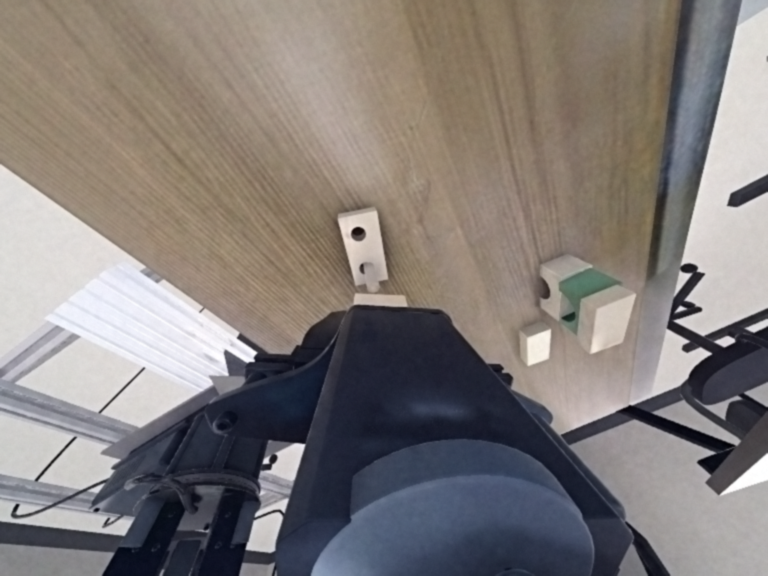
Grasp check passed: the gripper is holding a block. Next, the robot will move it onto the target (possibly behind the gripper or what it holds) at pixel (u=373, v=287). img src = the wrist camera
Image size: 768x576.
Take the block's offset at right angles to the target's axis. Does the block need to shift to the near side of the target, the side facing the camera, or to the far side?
near

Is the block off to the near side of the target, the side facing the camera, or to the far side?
far

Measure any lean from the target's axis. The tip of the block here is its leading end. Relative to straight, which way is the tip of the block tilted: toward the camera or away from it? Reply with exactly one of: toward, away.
away

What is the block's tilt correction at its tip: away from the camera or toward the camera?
The tip needs 4.4° toward the camera.

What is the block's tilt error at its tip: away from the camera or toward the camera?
The tip is off by 4.4° away from the camera.

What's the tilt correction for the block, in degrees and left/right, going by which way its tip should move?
5.6° left

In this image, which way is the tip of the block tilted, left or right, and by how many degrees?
Right, 5.6 degrees
